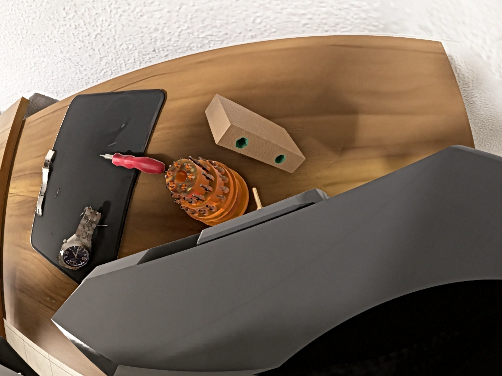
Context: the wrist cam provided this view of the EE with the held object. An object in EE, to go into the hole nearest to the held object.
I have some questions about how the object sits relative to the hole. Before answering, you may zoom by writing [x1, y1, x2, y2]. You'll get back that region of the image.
[180, 100, 300, 220]
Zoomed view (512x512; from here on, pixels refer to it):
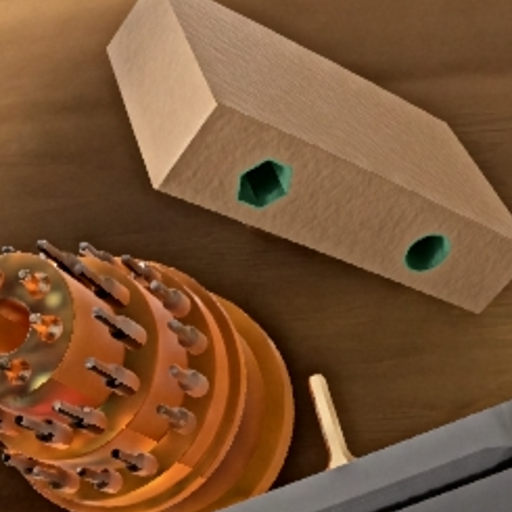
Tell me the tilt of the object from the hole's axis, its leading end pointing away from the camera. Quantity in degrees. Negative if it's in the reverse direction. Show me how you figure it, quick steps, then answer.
If it were straight, the object would be seen about 52° from end-on
It's seen about 72° from end-on
Its rear end leans 72 - 52 = 20° away from the camera, so its leading end points toward the camera
So: -20
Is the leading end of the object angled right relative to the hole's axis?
Yes
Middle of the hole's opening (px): (264, 184)
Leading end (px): (314, 375)
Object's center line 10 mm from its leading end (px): (340, 458)
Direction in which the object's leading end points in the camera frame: [-0.28, -0.91, 0.31]
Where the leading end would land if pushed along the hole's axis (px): (236, 194)
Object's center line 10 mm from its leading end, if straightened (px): (344, 443)
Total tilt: 21°
